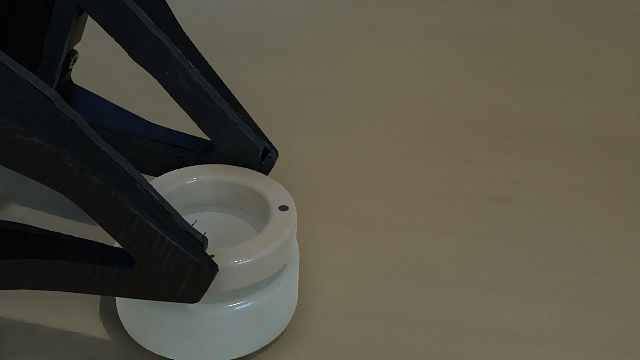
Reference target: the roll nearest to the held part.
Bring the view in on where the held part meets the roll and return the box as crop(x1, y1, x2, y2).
crop(50, 20, 390, 360)
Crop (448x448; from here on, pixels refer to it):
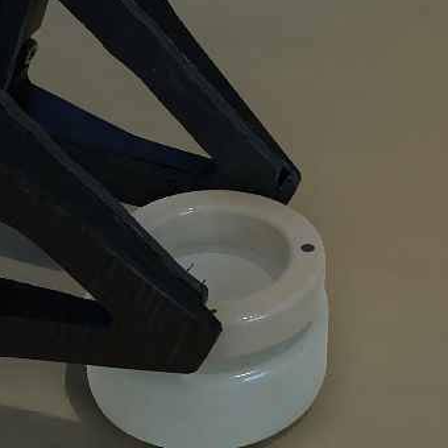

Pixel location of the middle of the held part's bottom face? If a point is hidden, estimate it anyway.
(214, 287)

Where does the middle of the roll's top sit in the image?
(205, 297)

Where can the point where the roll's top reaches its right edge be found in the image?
(327, 291)

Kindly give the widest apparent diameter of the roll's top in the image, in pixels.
246

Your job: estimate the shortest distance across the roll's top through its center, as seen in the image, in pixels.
156

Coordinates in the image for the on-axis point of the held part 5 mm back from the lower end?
(214, 265)

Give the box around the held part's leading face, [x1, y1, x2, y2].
[103, 223, 324, 362]

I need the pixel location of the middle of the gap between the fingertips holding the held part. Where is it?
(244, 263)

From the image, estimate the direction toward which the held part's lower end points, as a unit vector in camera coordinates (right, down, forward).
[-0.05, 0.82, 0.57]

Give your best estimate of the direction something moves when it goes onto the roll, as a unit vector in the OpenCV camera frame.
[-0.04, 0.81, 0.58]

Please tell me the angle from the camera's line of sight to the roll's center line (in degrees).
50

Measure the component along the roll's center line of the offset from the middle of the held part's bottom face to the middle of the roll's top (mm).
2.8

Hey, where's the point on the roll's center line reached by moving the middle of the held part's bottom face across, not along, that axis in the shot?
(205, 285)

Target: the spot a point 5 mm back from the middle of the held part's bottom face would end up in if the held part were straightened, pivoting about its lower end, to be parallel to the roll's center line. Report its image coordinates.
(213, 265)

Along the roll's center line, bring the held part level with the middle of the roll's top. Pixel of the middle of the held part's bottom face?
(215, 299)

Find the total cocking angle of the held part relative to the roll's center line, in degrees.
1
